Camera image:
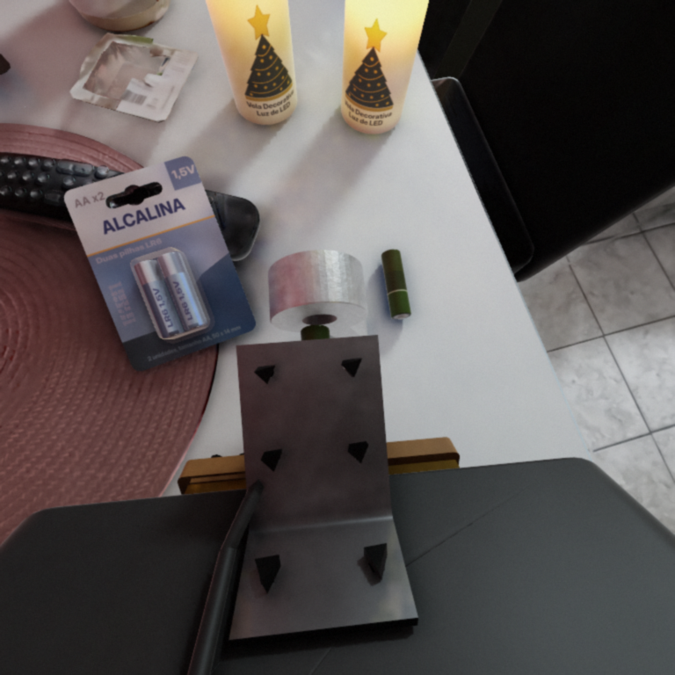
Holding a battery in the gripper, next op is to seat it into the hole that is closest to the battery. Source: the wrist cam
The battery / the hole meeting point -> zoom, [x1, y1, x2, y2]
[270, 270, 370, 370]
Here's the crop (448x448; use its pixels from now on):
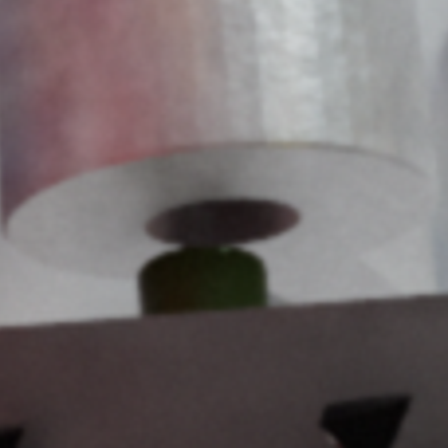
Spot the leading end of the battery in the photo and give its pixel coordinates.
(200, 256)
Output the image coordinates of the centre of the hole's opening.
(222, 223)
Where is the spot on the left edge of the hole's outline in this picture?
(144, 229)
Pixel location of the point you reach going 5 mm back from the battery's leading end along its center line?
(203, 298)
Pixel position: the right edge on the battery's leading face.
(260, 251)
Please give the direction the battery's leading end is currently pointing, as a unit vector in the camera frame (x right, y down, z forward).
[-0.10, -0.93, 0.35]
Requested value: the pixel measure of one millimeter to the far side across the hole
2.7
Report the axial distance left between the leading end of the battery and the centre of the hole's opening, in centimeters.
0.4
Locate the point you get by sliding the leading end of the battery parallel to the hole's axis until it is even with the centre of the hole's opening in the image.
(198, 226)
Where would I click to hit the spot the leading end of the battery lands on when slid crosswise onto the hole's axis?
(225, 254)
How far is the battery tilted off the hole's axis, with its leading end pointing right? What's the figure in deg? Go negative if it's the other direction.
0
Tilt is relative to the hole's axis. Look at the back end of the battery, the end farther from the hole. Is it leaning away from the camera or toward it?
Toward it
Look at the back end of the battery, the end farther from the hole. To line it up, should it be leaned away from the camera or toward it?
Away
